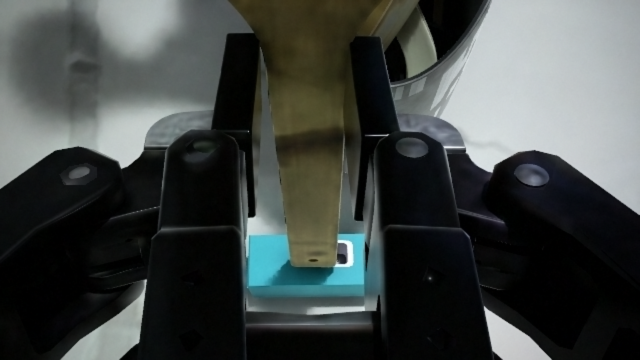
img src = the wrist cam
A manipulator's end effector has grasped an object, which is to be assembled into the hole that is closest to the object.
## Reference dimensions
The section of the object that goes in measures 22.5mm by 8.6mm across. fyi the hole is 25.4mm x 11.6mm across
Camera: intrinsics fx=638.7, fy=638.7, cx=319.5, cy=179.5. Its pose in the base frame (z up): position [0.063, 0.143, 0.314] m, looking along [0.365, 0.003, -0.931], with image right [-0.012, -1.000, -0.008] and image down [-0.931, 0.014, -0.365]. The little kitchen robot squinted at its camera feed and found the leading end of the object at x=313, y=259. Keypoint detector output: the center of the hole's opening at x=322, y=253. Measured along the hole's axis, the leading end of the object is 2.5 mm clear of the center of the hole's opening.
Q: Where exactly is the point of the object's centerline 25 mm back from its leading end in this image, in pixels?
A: x=313, y=245

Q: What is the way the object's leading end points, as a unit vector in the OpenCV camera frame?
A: [0.00, 0.38, 0.93]

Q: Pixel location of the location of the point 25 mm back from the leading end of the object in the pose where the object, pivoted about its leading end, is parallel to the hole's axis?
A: x=312, y=246

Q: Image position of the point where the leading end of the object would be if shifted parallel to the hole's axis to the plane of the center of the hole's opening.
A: x=313, y=261

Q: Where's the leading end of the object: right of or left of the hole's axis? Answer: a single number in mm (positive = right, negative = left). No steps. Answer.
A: -4

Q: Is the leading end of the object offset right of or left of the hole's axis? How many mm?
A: 4 mm left

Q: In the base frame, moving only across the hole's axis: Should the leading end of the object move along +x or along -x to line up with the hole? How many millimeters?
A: 4 mm +x

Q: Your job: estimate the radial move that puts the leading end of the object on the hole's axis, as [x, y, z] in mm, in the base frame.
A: [4.0, -4.5, 0.0]

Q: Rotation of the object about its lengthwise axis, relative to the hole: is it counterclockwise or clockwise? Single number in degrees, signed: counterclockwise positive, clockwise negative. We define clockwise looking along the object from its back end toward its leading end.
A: -1

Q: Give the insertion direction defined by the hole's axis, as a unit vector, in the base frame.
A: [0.00, 0.00, -1.00]

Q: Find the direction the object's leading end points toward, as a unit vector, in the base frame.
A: [-0.01, 0.01, -1.00]

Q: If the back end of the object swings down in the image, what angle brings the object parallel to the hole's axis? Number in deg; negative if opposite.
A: 1

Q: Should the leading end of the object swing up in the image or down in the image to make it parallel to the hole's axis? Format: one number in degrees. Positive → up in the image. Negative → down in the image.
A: 1

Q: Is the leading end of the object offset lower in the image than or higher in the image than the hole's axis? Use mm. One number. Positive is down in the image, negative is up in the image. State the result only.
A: 4

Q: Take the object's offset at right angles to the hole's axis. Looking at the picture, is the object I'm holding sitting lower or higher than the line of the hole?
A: lower

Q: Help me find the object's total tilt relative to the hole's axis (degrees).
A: 1

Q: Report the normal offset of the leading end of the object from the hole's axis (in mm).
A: 6
